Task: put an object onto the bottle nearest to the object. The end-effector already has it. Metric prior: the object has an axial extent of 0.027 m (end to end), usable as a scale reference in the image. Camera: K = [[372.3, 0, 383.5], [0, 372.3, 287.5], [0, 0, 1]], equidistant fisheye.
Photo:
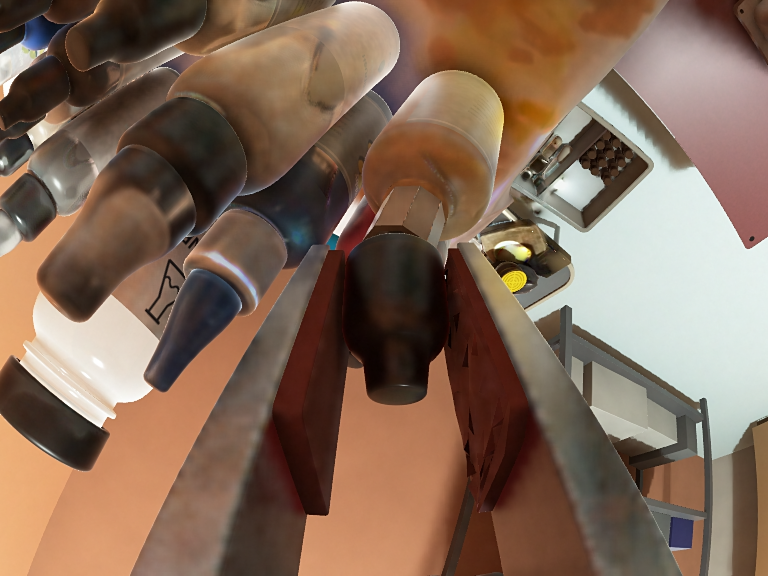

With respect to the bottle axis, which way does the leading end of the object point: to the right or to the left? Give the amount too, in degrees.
18 degrees left
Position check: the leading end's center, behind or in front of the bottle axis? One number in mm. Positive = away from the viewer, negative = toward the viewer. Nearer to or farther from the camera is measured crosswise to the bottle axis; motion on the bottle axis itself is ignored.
0.3
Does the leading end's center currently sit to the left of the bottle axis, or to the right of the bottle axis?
right
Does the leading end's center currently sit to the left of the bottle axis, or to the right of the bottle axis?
right
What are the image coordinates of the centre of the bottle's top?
(396, 252)
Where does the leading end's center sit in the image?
(394, 266)
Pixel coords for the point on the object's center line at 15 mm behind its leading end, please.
(395, 331)
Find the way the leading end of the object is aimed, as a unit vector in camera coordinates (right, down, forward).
[0.01, -0.79, 0.61]
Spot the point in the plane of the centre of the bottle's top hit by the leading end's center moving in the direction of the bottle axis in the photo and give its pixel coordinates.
(399, 254)
